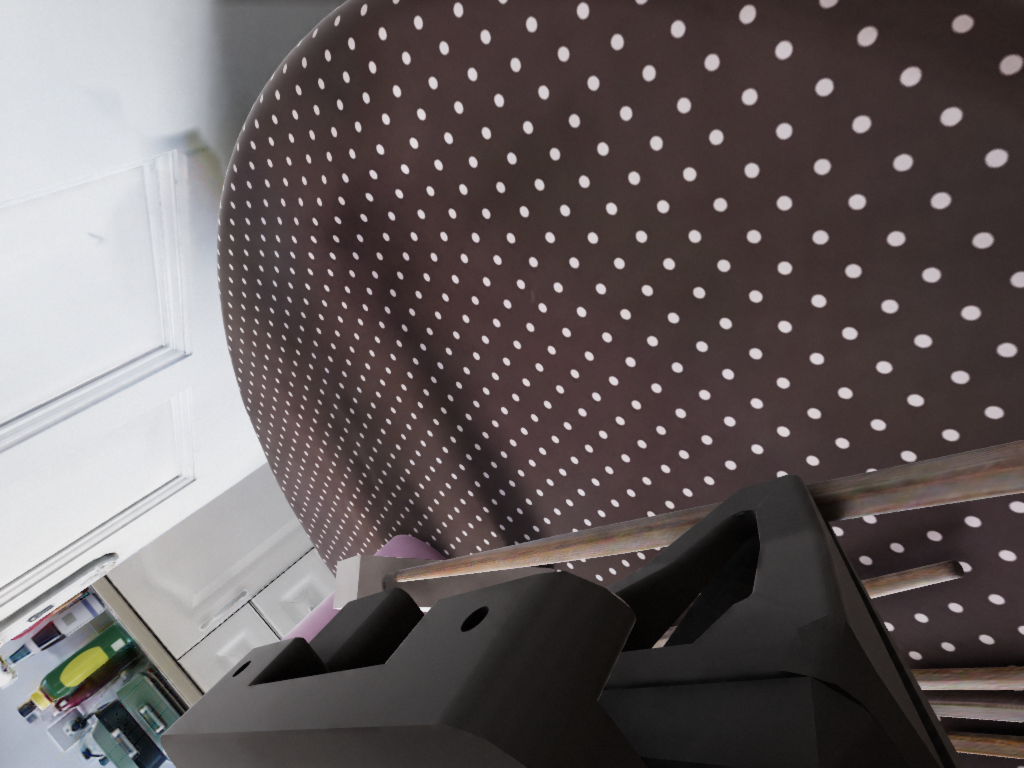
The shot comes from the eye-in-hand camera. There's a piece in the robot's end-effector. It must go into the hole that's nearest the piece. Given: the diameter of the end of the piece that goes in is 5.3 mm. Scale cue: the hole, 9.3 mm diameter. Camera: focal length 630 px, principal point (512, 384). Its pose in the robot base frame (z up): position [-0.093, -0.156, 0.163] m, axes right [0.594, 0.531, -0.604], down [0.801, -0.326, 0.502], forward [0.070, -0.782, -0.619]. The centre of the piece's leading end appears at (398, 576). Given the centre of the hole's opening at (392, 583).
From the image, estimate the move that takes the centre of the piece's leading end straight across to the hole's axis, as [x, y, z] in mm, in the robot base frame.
[1.1, 0.0, 2.9]
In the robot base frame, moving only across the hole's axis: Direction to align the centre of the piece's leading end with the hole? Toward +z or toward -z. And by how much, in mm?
3 mm +z
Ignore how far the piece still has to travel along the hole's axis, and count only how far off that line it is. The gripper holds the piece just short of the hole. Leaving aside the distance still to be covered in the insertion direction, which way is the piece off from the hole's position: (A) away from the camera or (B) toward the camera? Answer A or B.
A
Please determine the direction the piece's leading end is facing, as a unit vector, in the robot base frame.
[-0.04, -1.00, 0.04]
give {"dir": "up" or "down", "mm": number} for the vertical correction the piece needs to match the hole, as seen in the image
{"dir": "down", "mm": 2}
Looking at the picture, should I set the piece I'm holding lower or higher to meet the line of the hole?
lower
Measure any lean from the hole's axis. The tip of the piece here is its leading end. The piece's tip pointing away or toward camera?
toward
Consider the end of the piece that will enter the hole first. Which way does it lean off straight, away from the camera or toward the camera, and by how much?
Toward the camera, 3°
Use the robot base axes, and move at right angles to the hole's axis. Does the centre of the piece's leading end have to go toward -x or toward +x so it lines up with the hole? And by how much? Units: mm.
1 mm +x
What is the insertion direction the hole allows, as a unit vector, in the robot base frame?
[0.00, -1.00, 0.00]
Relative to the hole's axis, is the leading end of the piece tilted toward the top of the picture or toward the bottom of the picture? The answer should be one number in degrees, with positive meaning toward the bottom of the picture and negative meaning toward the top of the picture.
-1
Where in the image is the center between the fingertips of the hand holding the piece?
(779, 501)
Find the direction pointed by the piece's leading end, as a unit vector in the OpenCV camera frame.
[-0.58, 0.31, 0.76]
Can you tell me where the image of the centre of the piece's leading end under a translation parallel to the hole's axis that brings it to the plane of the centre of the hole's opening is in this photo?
(395, 577)
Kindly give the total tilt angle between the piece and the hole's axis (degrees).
3
